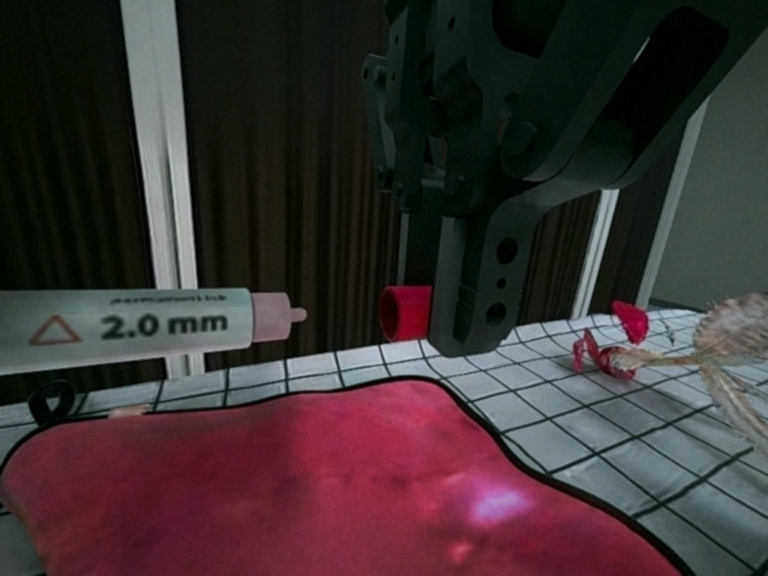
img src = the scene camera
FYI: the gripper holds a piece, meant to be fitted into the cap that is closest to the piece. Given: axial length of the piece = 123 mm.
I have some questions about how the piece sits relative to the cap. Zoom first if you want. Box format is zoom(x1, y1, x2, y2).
zoom(90, 140, 460, 510)
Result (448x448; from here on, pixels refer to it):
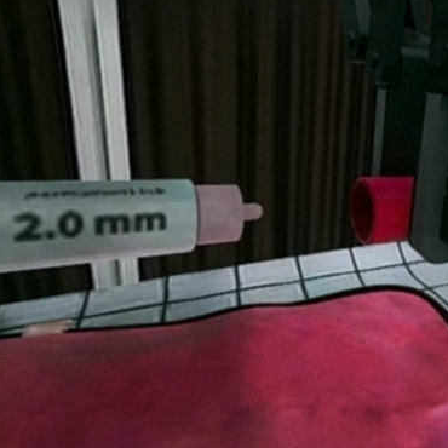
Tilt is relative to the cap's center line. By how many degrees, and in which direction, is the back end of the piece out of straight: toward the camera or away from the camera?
12°, toward the camera
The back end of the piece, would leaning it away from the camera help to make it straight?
Yes
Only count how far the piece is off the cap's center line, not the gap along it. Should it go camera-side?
Yes.
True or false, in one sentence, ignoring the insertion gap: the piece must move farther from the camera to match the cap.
False, it must not move farther from the camera.
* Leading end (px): (261, 210)
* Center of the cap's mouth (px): (361, 211)
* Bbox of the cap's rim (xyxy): [351, 183, 373, 240]
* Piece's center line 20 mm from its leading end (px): (166, 216)
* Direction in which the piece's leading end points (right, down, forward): [0.84, -0.01, 0.54]
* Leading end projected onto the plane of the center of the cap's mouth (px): (353, 204)
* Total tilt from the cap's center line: 12°
